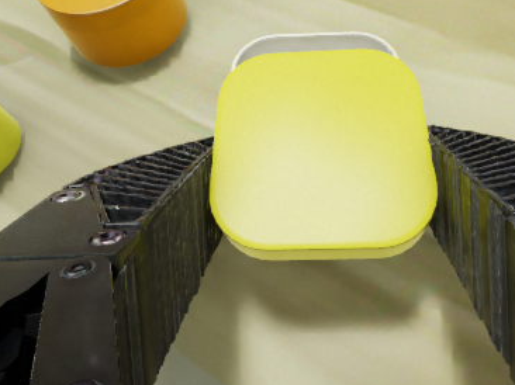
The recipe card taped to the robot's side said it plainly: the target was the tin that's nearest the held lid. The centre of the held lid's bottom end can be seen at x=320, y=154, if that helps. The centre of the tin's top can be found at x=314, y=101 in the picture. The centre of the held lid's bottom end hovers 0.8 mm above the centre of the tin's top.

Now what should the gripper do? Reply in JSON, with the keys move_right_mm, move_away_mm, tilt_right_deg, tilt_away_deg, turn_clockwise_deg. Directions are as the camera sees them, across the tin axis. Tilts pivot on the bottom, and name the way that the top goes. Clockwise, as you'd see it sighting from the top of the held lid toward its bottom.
{"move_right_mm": -0.3, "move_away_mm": 17.3, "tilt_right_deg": 0, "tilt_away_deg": 1, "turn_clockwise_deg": 1}
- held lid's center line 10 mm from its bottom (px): x=319, y=138
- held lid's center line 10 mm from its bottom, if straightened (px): x=319, y=137
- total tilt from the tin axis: 2 deg
